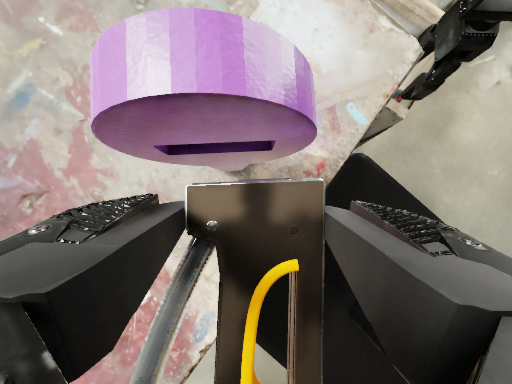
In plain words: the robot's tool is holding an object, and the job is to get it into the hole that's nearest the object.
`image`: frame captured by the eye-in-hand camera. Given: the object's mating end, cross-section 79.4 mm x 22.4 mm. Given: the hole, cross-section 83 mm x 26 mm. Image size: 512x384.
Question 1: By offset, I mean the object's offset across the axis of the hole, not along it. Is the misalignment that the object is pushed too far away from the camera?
No
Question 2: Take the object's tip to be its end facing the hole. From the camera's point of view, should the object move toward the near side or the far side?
Toward the far side.
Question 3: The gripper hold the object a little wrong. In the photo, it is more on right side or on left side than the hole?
Right side
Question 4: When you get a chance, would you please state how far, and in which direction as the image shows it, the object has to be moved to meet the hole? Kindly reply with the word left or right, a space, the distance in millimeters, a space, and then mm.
left 24 mm
